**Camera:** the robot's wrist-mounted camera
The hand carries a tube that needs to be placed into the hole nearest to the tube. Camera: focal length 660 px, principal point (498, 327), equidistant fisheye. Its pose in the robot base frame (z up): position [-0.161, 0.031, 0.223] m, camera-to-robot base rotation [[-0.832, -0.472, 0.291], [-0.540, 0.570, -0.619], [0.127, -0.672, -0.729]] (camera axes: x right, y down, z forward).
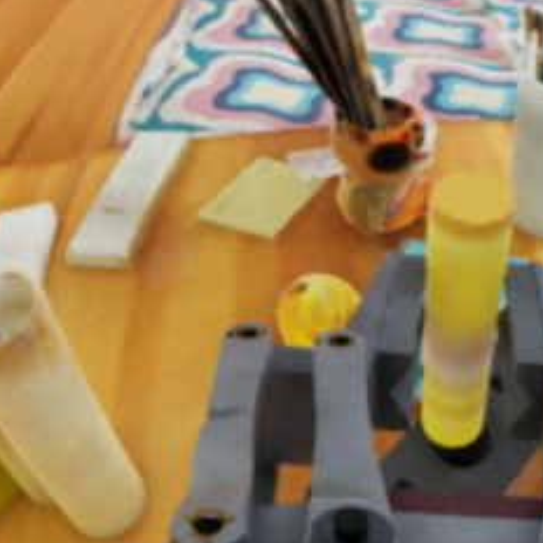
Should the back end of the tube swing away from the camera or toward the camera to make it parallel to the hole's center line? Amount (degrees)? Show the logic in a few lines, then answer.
If it were straight, the tube would be seen about 34° from end-on
It's seen about 33° from end-on
Its back end leans 34 - 33 = 1° toward the camera, so its leading end points away from the camera
Answer: 1° away
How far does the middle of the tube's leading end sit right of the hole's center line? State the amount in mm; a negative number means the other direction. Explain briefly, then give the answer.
Leading end at (452, 422), hole at (461, 441)
Gap along the axis ≈ 7.9 mm
Pushed straight in, it lands at (451, 434)
Its miss has a component of 11.5 px left
Scale that way ≈ 2.65 px/mm
Offset = 11.5 / 2.65 = 4.3 mm
Answer: -4.3
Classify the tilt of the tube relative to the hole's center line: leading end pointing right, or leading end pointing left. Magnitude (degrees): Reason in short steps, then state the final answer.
Leading end at (452, 422)
50 mm back along its center line: (460, 333)
If it were straight, that would be at (464, 331)
The difference has a component of 3.8 px left
At about 3.23 px/mm, that's 3.8 / 3.23 = 1.2 mm
Its back end leans asin(1.2 / 50) = 1° that way, so its leading end points right
Answer: 1° right
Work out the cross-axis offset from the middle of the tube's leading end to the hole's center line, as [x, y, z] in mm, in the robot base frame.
[-5.0, 0.2, 0.0]
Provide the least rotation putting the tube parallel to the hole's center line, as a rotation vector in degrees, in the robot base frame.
[2, -1, 0]
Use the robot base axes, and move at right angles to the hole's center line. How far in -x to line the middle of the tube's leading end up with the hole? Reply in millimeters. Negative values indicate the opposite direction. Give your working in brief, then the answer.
Move right ≈ 4.3 mm, along [-0.88, -0.48, 0.00]
Move away from the camera ≈ -2.6 mm, along [0.48, -0.88, 0.00]
x: 4.3 × -0.88 + -2.6 × 0.48 = -5.0 mm
Answer: 5.0
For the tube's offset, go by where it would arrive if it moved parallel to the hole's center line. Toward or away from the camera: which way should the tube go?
Toward the camera
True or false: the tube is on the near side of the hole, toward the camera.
False
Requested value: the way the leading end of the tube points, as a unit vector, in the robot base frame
[-0.01, -0.03, -1.00]
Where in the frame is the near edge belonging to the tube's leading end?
(448, 447)
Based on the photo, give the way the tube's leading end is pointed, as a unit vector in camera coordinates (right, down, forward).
[-0.10, 0.66, 0.74]
